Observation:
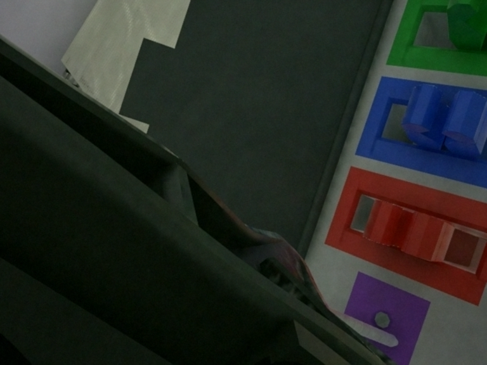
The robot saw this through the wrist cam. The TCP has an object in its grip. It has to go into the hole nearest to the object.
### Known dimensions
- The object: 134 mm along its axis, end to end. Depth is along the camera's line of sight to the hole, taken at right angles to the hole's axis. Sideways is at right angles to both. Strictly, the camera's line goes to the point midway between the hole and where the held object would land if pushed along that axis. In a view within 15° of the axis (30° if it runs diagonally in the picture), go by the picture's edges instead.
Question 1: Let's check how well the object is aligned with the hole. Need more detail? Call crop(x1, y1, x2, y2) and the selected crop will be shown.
crop(340, 265, 440, 365)
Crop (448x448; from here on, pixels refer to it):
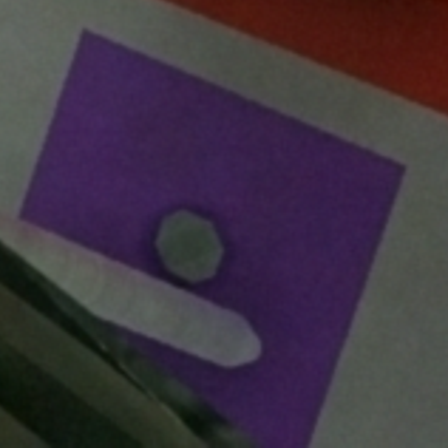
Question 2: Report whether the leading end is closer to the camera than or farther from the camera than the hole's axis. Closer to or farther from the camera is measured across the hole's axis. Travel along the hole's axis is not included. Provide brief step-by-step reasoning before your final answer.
Leading end at (248, 347), hole at (182, 249)
Gap along the axis ≈ 5.5 mm
Pushed straight in, it lands at (262, 339)
Its miss has a component of 24.8 px closer to the camera
Scale that way ≈ 9.53 px/mm
Offset = 24.8 / 9.53 = 2.6 mm
=> closer
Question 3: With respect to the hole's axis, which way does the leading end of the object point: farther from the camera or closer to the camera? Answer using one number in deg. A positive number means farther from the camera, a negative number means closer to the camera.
-3
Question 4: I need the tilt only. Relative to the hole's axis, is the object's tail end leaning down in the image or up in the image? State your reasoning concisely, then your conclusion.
Leading end at (248, 347)
30 mm back along its center line: (87, 280)
If it were straight, that would be at (159, 401)
The difference has a component of 140.1 px up in the image
At about 12.83 px/mm, that's 140.1 / 12.83 = 10.9 mm
Its tail end leans asin(10.9 / 30) = 21° that way, so its leading end points down in the image
=> up
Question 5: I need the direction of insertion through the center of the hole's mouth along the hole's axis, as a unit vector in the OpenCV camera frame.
[0.55, 0.16, 0.82]
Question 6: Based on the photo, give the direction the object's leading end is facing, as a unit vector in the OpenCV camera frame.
[0.69, 0.42, 0.59]
